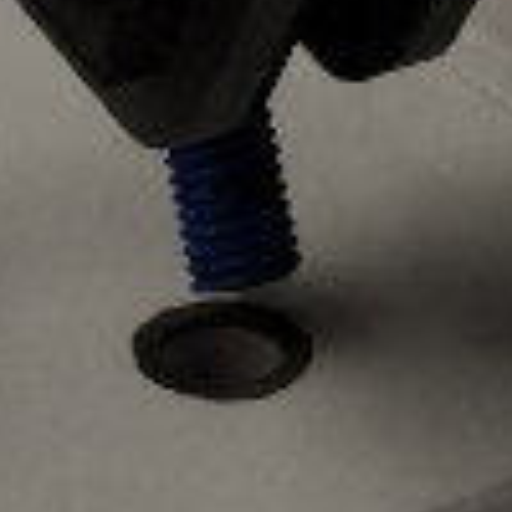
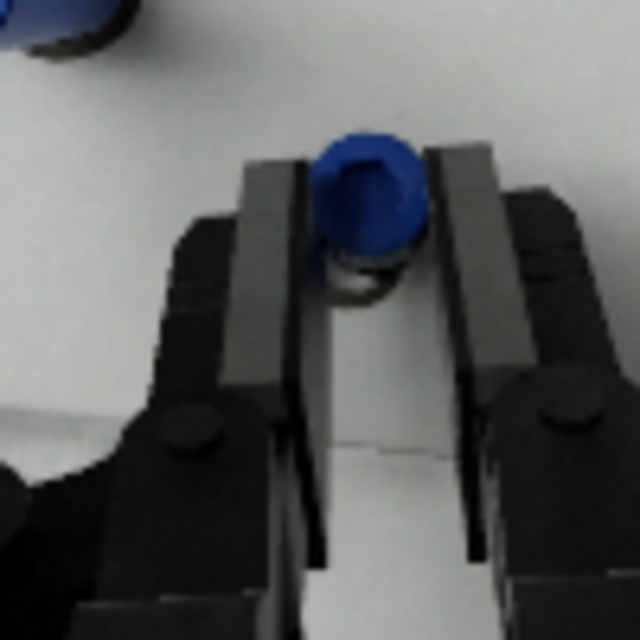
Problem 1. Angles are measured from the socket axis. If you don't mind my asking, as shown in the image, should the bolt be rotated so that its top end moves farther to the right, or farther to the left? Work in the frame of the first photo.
Its top end should move 12° farther to the right.
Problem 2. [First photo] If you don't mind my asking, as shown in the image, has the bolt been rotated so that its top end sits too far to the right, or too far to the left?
Its top end sits 12° too far to the left.
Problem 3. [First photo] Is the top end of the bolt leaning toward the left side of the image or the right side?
Left side
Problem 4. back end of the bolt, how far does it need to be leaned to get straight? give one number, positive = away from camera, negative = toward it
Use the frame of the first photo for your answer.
-19°
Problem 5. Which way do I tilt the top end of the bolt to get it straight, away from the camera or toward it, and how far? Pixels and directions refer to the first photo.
Toward the camera, 19 degrees
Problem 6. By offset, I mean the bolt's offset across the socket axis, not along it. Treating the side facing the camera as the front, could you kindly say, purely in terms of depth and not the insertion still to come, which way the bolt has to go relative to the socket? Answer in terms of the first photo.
Toward the front
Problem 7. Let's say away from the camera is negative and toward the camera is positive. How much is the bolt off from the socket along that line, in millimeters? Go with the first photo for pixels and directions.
-4 mm
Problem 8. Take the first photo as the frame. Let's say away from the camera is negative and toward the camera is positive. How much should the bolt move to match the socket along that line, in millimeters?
+4 mm
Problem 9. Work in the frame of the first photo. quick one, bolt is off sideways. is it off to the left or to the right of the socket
to the right
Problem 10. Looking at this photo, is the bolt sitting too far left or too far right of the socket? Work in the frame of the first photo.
It's sitting too far right.
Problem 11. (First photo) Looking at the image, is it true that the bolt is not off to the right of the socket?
No
